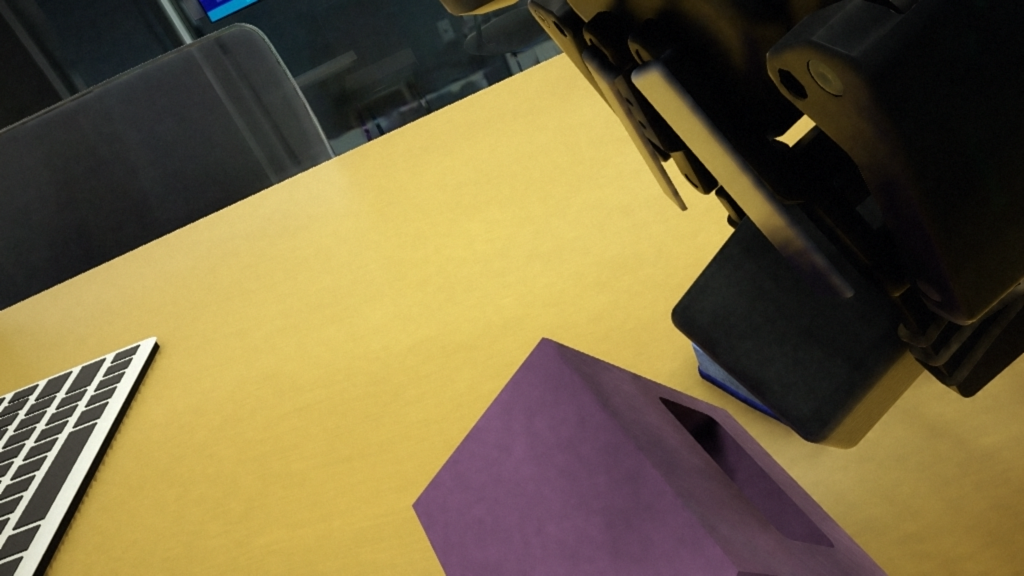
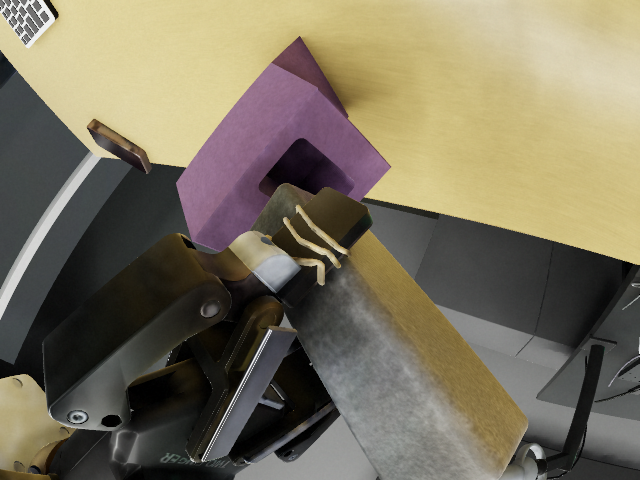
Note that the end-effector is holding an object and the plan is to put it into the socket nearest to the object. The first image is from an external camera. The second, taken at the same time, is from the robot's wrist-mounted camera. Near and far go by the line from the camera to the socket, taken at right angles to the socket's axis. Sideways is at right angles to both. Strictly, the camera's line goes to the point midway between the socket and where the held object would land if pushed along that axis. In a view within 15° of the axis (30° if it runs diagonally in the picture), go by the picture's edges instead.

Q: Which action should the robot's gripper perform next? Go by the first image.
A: Twist the object 8 degrees clockwise, as seen from its back end. Shift the object 12 mm right and 9 mm away from the camera. Then slide it straight in.
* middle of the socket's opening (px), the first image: (743, 468)
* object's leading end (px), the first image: (752, 385)
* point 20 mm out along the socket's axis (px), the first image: (793, 413)
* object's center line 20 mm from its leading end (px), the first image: (803, 325)
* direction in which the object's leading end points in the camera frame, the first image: [-0.57, 0.79, 0.23]
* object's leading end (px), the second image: (302, 222)
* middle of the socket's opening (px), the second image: (310, 185)
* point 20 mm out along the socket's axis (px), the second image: (329, 206)
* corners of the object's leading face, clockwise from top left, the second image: (280, 179), (352, 212), (318, 255), (244, 234)
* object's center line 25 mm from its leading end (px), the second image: (327, 257)
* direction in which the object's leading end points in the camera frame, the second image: [-0.45, -0.62, 0.64]
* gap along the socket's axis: 20 mm
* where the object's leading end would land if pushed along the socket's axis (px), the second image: (285, 199)
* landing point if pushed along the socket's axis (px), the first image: (702, 443)
